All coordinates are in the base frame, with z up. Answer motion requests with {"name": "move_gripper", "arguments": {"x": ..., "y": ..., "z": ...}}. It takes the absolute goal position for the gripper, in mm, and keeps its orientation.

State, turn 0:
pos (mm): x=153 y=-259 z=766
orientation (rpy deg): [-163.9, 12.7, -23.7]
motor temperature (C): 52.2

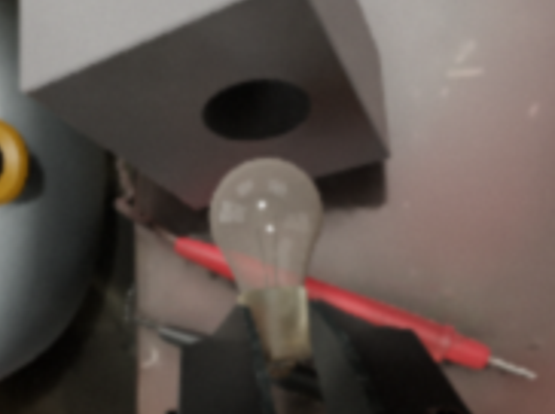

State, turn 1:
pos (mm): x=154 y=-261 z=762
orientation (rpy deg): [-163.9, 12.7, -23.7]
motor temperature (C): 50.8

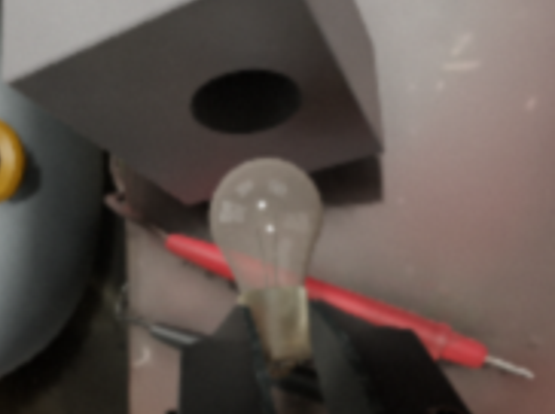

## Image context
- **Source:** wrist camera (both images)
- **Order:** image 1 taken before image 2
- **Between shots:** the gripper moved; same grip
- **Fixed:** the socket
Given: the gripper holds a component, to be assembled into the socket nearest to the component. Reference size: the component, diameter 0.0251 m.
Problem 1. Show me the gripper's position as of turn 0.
x=153 y=-259 z=766
